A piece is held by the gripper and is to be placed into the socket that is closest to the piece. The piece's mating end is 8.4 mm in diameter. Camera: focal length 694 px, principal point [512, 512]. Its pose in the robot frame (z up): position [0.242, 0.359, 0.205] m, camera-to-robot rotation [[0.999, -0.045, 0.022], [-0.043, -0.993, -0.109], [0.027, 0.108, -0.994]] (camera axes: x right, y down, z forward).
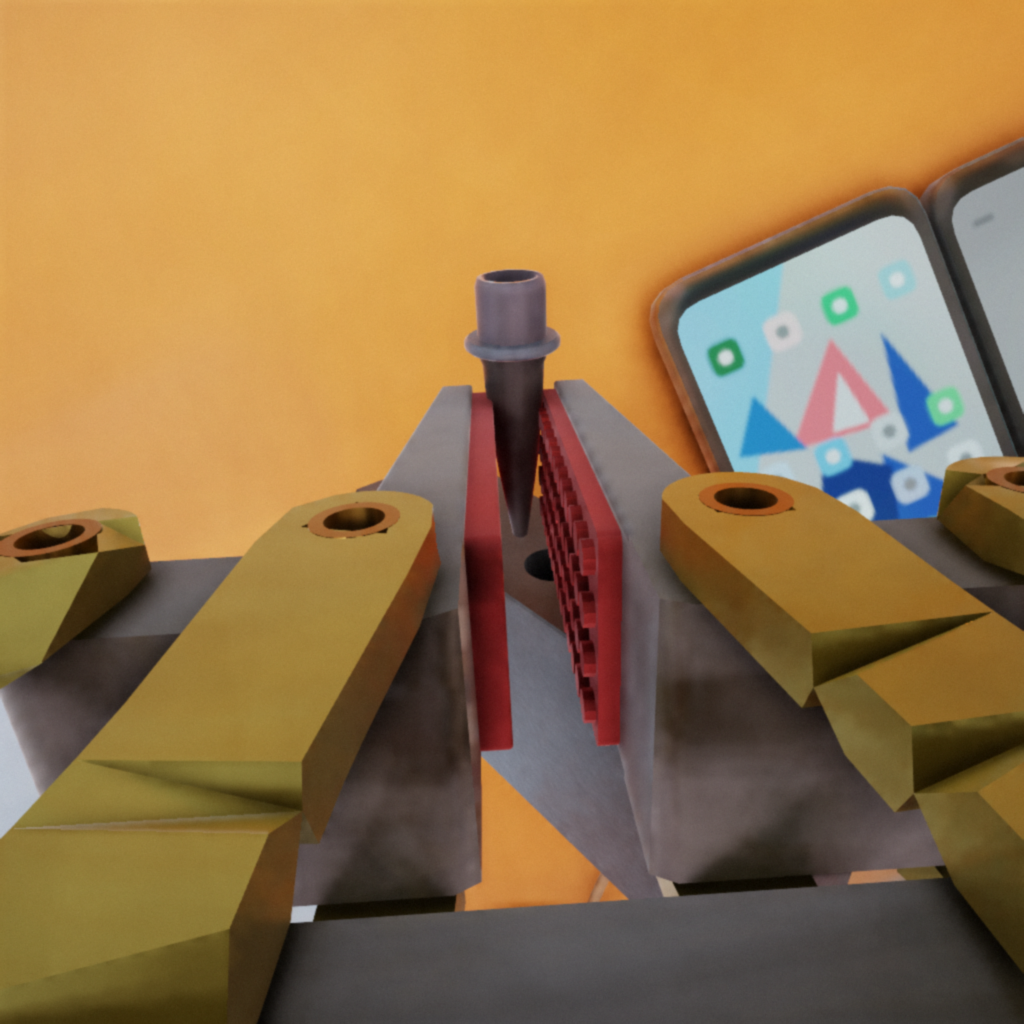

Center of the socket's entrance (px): [552, 564]
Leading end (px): [520, 534]
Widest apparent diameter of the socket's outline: 56 px
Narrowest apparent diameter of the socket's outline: 32 px
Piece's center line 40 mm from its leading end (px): [510, 288]
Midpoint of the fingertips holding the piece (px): [517, 460]
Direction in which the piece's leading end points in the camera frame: [0.04, 0.86, 0.51]
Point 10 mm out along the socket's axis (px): [552, 515]
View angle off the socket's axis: 55°
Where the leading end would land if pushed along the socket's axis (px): [521, 577]
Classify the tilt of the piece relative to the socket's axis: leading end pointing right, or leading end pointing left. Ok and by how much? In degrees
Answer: Right, 1°
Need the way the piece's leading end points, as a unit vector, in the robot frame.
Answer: [0.01, -0.91, -0.41]
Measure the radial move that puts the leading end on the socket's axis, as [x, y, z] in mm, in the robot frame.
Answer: [5.6, 1.5, -3.3]
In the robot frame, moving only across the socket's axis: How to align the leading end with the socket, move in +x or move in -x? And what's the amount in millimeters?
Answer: +x, 5.6 mm
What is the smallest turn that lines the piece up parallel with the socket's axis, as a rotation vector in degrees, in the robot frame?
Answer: [0, 0, -1]
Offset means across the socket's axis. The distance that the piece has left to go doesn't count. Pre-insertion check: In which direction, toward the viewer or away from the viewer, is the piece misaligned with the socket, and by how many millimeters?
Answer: Toward the viewer, 4.0 mm
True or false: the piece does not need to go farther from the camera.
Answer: False
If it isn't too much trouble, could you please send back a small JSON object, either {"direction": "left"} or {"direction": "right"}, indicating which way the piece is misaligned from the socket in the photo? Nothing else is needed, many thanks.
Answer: {"direction": "left"}
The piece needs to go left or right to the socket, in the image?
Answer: Right
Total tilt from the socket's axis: 1°
